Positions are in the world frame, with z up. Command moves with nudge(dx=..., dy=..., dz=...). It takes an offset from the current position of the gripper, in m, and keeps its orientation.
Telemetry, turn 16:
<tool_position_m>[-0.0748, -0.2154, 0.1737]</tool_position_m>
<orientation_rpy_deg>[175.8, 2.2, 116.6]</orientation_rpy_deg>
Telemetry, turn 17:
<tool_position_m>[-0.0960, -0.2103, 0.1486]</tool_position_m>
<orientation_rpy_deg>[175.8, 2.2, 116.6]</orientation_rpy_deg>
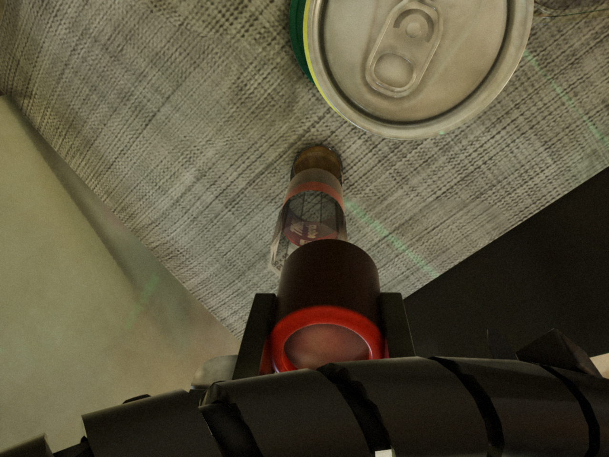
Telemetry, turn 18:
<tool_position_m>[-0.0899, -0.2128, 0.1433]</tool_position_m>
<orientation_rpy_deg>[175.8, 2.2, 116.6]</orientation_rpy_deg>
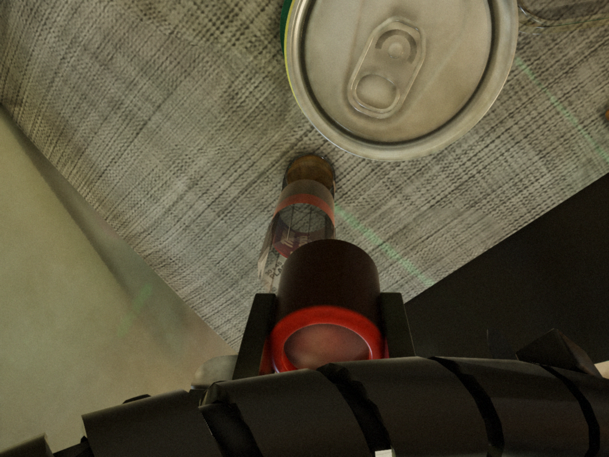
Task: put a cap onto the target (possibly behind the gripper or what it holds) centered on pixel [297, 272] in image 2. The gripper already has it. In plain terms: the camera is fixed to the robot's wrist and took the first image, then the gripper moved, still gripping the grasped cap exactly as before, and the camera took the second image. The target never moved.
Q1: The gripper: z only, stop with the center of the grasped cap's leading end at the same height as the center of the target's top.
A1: nudge(dx=0.0000, dy=0.0000, dz=-0.0065)

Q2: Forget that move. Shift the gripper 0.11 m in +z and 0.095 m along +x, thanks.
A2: nudge(dx=0.0950, dy=0.0000, dz=0.1100)

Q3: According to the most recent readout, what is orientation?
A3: [175.8, 2.2, 116.6]
